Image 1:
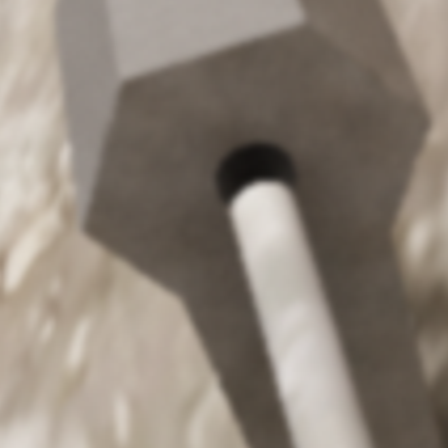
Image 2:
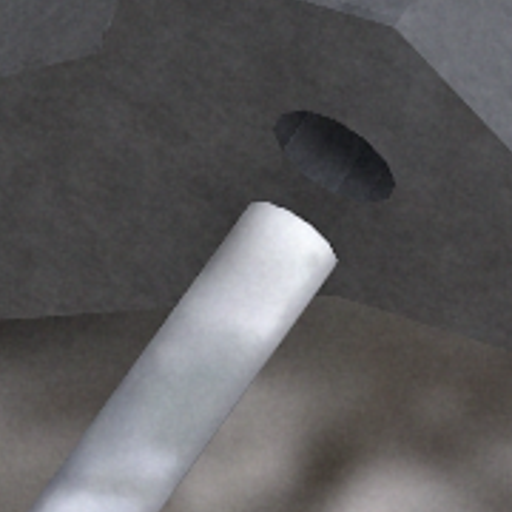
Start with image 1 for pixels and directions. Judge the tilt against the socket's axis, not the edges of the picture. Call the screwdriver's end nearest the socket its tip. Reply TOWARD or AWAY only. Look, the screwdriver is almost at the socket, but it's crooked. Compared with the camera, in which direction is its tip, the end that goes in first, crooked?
TOWARD
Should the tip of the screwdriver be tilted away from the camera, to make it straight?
Yes
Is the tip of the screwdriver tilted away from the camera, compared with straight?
No
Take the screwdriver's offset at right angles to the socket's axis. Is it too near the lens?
Yes
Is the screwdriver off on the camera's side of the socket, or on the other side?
the camera's side
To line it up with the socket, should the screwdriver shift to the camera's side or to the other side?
the other side
